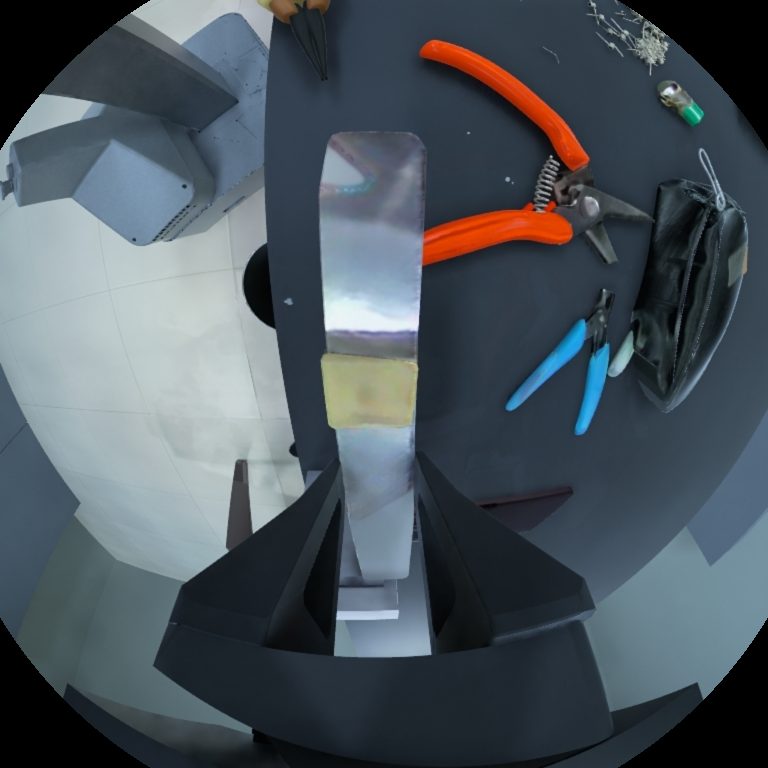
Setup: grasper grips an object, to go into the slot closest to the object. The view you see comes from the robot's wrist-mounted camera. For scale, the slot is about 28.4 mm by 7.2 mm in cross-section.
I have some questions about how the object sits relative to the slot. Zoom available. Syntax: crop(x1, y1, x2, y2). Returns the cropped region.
crop(310, 460, 500, 650)
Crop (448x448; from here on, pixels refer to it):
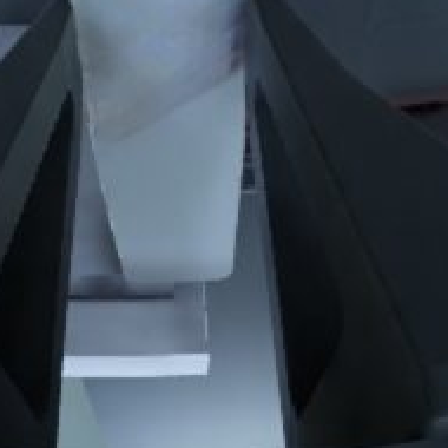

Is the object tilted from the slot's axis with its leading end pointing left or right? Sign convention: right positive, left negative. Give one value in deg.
0

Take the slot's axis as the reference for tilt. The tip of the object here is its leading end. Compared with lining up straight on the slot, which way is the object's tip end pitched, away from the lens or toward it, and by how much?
Toward the lens, 4°
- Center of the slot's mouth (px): (113,287)
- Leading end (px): (176,276)
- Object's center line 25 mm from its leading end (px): (173,225)
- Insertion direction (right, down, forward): [0.01, 0.85, 0.52]
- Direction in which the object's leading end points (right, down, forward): [0.02, 0.89, 0.46]
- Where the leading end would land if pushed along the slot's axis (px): (176,279)
